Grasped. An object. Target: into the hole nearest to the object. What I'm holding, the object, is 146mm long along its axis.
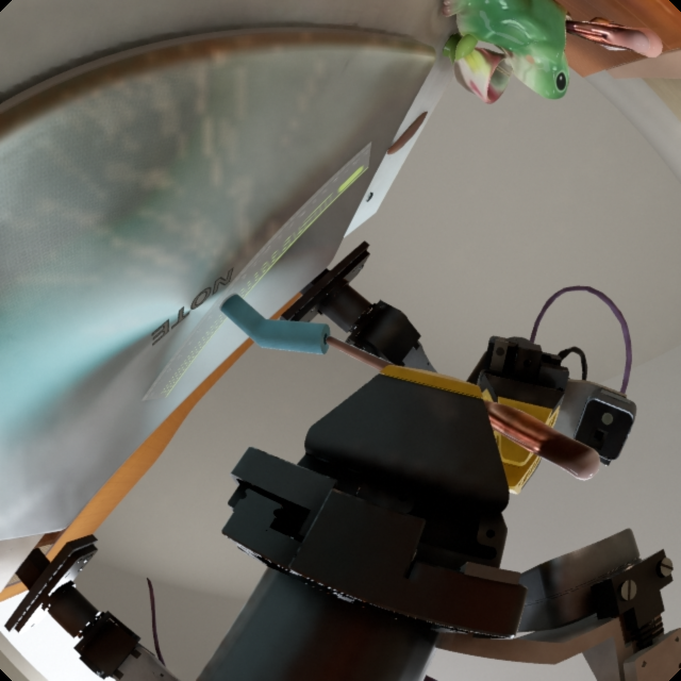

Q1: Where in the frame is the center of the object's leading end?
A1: (326, 338)
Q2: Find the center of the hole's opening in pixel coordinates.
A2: (325, 339)
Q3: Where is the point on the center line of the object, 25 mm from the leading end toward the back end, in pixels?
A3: (364, 358)
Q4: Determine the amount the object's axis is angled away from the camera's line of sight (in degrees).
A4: 57
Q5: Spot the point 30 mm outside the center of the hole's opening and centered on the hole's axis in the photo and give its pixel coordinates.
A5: (380, 344)
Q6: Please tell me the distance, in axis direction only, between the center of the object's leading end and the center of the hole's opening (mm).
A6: 1.3
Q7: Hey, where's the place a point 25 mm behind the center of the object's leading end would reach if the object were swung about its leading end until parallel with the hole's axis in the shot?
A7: (373, 343)
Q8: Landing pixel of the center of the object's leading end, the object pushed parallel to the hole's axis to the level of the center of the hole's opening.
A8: (324, 338)
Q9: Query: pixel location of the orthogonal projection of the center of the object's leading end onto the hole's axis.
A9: (327, 339)
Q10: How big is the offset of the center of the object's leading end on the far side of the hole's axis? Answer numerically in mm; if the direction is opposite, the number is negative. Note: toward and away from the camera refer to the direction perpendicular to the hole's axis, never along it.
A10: -1.9
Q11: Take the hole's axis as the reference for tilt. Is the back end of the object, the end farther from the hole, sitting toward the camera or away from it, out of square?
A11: Toward the camera
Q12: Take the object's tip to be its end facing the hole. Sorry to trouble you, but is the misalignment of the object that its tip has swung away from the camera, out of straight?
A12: Yes
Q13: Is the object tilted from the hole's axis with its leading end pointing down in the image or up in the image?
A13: Up
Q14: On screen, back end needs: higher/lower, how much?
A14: Higher, 18°
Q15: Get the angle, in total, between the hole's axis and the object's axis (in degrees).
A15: 24
